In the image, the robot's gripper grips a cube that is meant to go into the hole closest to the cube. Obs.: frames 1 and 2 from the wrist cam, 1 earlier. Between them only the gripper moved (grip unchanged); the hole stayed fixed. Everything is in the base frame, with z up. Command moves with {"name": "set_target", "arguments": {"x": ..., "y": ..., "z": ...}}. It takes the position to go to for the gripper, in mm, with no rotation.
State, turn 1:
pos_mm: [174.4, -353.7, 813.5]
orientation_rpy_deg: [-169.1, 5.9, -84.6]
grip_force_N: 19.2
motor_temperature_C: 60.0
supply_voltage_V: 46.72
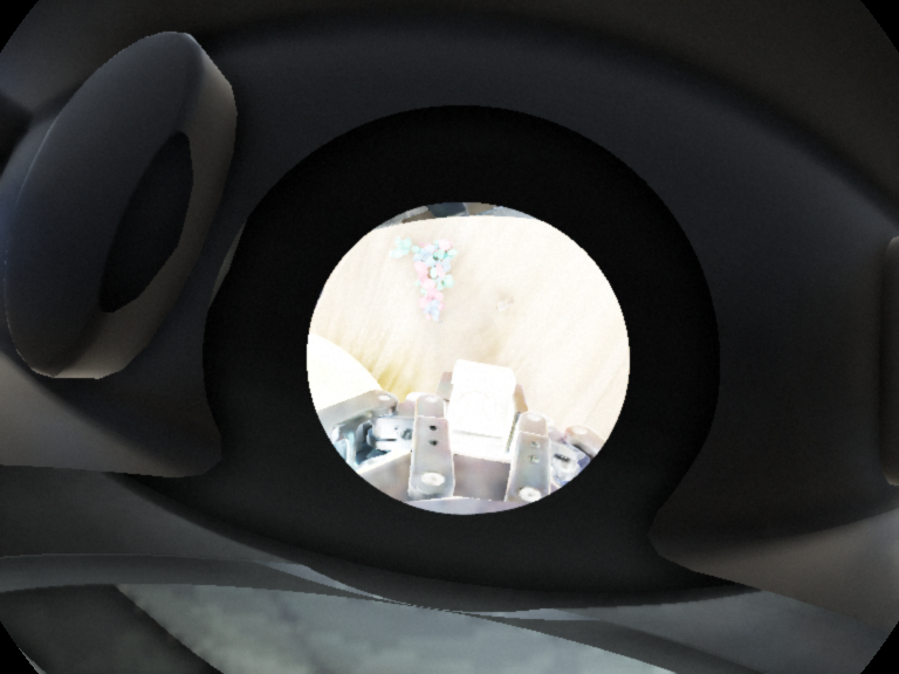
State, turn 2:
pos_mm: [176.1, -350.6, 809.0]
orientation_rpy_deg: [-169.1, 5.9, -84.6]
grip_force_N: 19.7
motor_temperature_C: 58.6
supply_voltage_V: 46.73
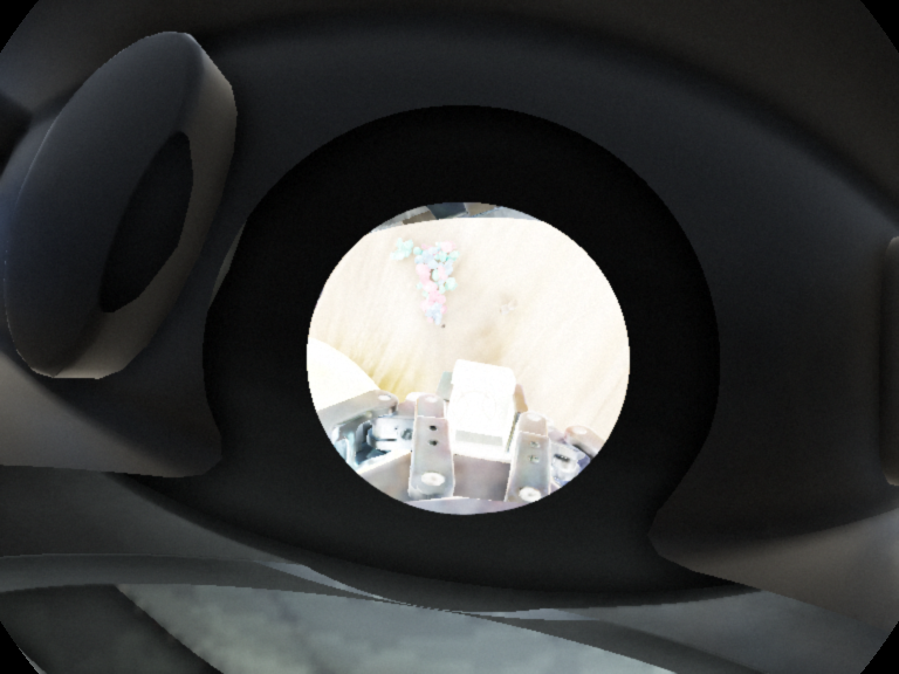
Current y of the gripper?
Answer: -350.6 mm
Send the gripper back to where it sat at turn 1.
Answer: {"name": "set_target", "arguments": {"x": 174.4, "y": -353.7, "z": 813.5}}
